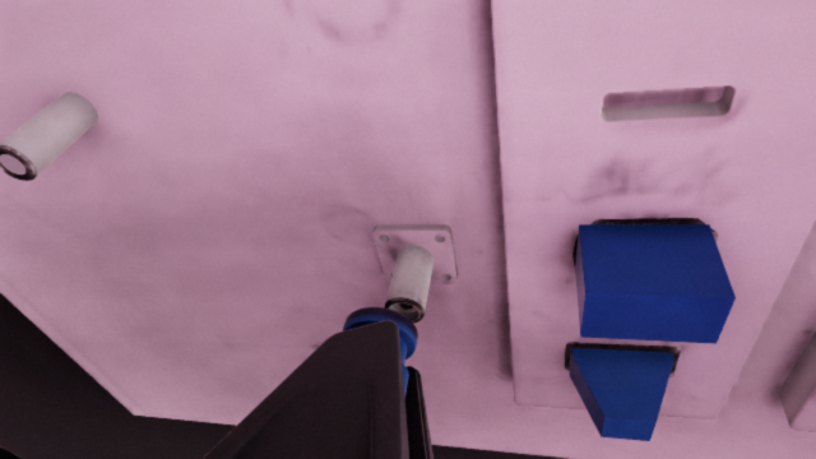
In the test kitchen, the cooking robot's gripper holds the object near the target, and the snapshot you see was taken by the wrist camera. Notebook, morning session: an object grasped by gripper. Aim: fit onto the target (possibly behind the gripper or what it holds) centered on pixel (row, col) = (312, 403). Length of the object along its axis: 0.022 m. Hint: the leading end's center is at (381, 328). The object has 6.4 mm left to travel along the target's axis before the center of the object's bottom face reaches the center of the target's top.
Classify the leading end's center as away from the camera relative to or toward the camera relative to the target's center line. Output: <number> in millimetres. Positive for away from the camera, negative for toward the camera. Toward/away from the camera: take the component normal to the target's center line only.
-2.0
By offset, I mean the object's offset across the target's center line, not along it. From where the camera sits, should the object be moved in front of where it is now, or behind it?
behind
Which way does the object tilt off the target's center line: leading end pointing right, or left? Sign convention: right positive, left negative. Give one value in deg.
-1
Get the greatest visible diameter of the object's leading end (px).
74
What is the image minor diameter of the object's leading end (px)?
43
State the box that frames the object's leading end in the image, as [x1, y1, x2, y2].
[345, 305, 418, 350]
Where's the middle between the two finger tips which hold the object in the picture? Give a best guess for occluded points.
(375, 356)
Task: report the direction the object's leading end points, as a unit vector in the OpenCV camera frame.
[0.14, -0.68, 0.72]
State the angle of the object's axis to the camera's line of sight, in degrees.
55
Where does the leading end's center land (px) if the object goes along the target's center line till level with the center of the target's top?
(388, 302)
